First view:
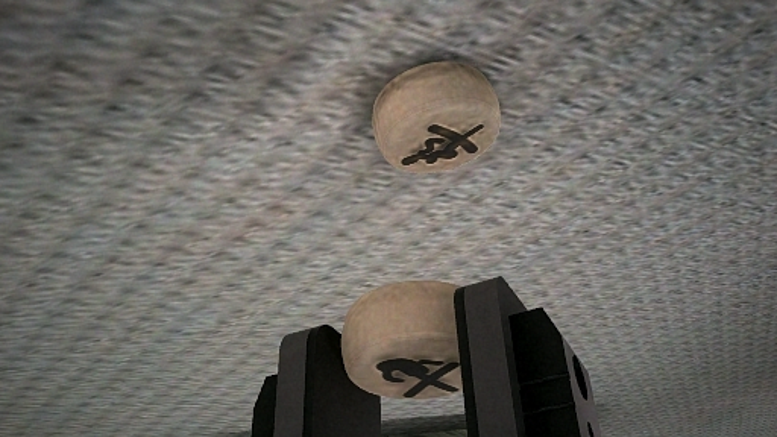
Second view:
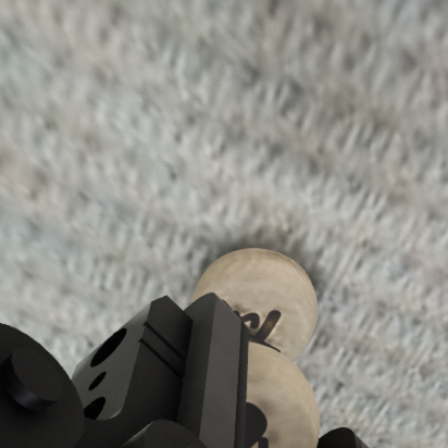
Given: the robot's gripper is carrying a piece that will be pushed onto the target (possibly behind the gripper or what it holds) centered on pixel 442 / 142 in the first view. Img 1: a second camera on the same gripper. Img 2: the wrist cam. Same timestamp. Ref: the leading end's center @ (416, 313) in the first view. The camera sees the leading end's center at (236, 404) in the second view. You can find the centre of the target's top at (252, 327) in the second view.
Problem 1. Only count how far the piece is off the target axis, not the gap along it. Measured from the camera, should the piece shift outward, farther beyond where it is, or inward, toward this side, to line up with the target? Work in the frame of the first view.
Outward
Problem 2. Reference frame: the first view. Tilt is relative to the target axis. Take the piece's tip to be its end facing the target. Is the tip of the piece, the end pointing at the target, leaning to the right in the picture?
Yes
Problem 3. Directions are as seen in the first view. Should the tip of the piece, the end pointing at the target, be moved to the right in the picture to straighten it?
No
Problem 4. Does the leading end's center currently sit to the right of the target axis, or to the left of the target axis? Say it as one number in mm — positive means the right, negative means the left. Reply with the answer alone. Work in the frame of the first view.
-12.1
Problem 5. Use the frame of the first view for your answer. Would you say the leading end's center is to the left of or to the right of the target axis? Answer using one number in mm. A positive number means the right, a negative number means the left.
-12.1
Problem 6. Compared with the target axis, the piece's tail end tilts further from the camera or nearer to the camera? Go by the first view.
Nearer
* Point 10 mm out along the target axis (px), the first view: (454, 185)
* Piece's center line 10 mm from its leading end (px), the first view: (419, 368)
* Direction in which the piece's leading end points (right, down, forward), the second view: [0.03, -0.54, 0.84]
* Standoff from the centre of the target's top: 35.3 mm
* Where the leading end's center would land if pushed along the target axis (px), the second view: (252, 271)
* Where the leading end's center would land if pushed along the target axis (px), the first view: (377, 142)
